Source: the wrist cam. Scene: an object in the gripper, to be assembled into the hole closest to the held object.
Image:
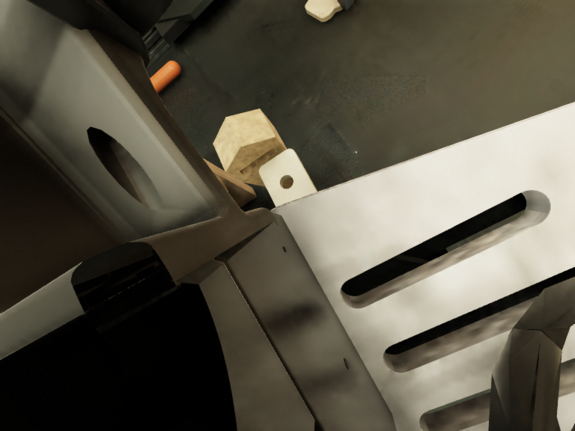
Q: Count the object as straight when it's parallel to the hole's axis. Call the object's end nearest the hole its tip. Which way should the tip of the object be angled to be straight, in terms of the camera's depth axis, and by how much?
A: Away from the camera, 4°
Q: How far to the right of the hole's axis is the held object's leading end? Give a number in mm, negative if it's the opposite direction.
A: 12
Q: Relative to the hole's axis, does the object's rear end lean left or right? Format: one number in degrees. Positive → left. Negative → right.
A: 0
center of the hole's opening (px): x=258, y=161
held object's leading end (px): x=275, y=158
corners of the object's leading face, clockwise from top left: x=257, y=167, x=289, y=146, x=292, y=149, x=261, y=169
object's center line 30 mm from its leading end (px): x=293, y=192
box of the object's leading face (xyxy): [257, 146, 292, 169]
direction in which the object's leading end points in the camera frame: [-0.44, -0.86, 0.27]
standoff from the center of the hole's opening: 5 mm
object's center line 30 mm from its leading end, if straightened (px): x=292, y=191
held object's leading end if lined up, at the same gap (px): x=260, y=166
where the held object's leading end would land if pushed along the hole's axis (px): x=272, y=153
